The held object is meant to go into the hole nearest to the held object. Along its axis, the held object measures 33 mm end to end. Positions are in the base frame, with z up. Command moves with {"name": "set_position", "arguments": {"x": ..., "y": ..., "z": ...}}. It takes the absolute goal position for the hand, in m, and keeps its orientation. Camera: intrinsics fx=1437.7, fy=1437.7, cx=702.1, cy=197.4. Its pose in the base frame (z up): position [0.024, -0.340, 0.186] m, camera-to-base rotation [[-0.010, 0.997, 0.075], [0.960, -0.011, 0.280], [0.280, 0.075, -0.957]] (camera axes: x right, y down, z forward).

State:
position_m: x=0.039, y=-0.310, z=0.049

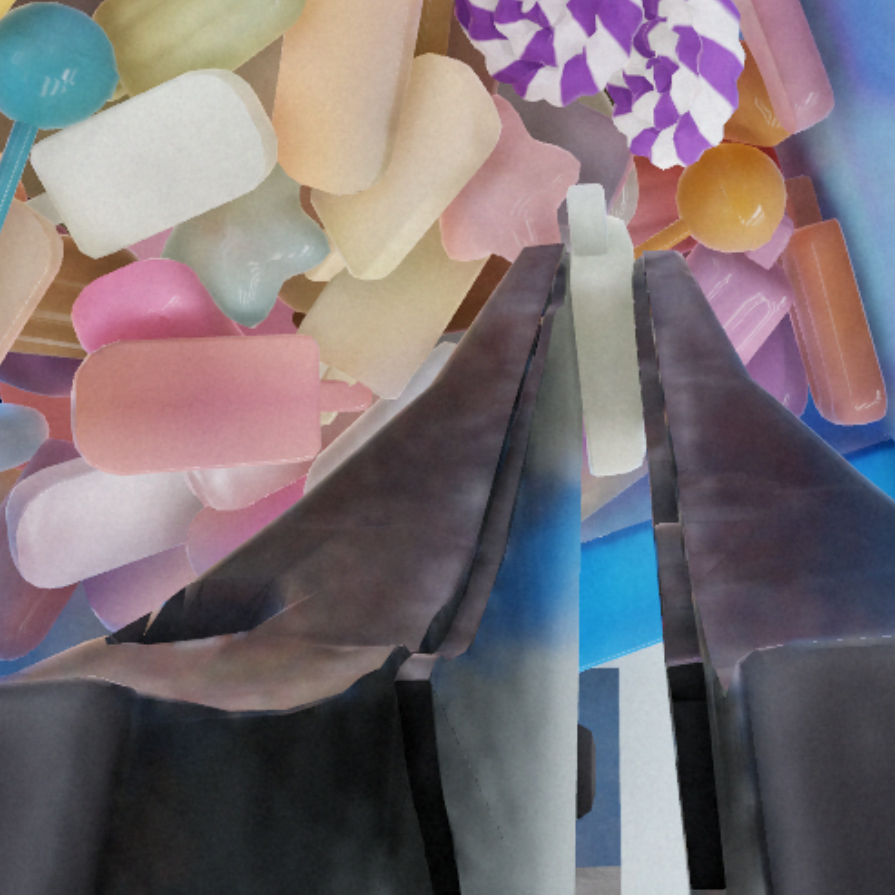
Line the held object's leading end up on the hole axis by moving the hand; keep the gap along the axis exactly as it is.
{"name": "set_position", "arguments": {"x": 0.037, "y": -0.314, "z": 0.043}}
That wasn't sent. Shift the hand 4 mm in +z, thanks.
{"name": "set_position", "arguments": {"x": 0.039, "y": -0.310, "z": 0.053}}
